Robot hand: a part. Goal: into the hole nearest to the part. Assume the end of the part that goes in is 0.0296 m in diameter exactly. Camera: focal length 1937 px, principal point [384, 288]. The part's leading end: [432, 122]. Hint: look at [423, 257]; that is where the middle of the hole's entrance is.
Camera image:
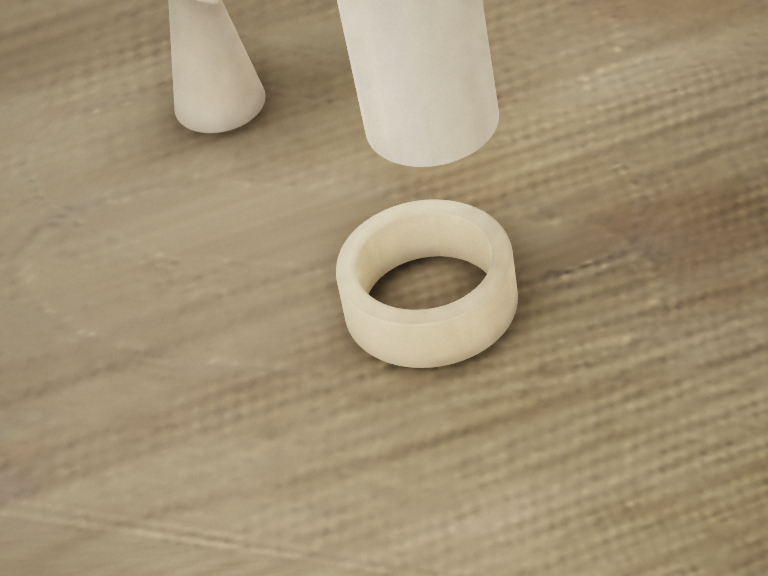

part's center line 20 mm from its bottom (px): [419, 50]
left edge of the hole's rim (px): [353, 269]
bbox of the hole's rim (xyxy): [354, 209, 492, 308]
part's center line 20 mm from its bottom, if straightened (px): [420, 50]
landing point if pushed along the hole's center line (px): [452, 251]

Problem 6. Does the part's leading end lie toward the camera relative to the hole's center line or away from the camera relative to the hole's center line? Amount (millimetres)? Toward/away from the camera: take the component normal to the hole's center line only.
away, 0.4 mm
